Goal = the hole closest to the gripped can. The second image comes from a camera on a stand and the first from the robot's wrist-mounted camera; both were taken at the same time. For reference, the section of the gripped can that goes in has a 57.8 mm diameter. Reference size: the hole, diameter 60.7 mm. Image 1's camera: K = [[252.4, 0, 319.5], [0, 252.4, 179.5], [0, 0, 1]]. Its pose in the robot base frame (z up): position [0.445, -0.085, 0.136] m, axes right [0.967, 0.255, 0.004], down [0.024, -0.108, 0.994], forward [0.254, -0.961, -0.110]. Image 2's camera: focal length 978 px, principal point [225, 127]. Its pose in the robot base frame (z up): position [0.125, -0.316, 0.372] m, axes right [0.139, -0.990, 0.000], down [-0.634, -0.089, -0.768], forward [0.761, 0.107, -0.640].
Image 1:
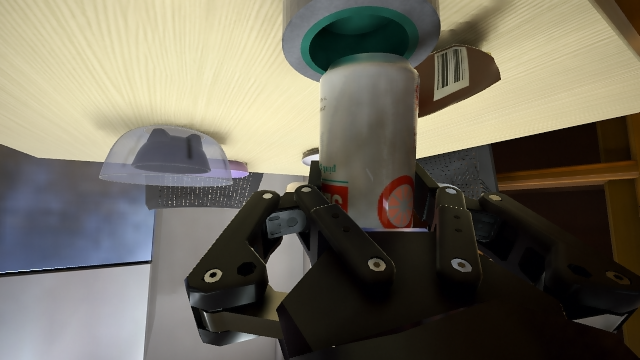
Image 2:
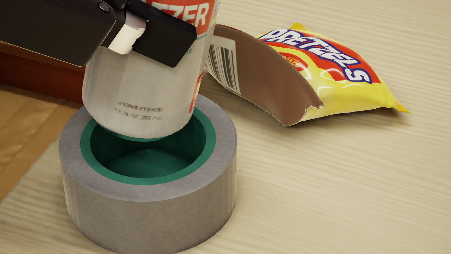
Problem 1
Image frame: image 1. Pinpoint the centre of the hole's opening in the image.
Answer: [357, 51]
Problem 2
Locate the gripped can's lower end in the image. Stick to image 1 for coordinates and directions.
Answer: [368, 67]
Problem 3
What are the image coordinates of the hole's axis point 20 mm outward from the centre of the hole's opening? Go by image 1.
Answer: [358, 82]
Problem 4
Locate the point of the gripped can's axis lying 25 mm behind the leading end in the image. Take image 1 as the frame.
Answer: [367, 110]
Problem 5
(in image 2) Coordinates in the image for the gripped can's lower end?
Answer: [135, 112]
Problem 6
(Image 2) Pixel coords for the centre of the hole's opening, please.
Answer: [148, 138]
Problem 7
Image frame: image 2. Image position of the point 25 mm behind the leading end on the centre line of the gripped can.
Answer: [143, 74]
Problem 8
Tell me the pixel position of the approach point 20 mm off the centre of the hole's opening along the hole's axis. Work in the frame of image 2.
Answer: [146, 108]
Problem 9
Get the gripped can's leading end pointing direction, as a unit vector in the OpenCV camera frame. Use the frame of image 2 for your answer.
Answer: [-0.22, 0.76, 0.62]
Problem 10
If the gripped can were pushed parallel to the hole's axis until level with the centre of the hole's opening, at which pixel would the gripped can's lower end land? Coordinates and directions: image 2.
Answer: [136, 133]
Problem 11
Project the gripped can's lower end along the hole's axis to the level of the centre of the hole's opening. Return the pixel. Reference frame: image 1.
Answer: [367, 45]
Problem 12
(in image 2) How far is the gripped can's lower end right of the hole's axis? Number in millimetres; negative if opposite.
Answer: -5.8
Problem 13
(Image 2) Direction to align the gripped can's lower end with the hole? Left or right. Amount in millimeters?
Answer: 5.8 mm right
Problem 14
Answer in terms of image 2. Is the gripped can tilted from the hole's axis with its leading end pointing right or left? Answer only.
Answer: Left
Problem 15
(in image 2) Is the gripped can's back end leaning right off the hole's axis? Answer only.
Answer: Yes
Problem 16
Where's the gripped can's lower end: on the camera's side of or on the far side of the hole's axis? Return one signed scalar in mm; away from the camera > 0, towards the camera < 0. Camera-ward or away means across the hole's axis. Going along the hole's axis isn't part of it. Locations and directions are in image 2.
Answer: 5.1
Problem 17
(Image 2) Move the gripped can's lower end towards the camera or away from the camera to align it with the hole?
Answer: Towards
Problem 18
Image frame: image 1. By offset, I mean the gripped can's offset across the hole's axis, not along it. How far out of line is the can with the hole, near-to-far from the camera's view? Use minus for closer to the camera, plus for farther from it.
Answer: -4.7 mm
